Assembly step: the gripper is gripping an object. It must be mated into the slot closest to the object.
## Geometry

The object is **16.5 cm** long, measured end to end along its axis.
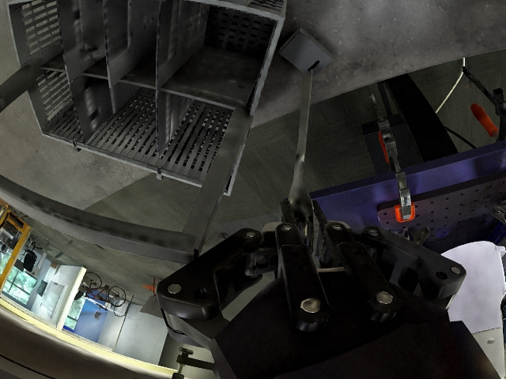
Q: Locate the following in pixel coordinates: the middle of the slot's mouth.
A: (313, 66)
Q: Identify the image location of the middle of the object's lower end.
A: (307, 73)
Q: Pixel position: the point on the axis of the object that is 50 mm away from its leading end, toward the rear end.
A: (306, 114)
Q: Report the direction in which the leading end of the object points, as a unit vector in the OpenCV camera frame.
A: [0.14, -0.92, 0.37]
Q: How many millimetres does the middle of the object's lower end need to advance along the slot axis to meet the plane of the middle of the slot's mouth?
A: Can't tell exactly at this size: roughly 0 to 8 mm. A closer look would settle it.
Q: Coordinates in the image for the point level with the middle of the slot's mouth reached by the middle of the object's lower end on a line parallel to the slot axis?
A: (307, 71)
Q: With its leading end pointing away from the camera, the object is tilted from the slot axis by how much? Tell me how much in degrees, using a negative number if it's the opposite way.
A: -18
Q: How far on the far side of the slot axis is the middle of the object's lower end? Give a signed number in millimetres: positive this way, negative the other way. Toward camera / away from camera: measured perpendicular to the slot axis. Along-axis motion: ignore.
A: 6.0
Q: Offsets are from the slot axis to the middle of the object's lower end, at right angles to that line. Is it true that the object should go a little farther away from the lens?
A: No
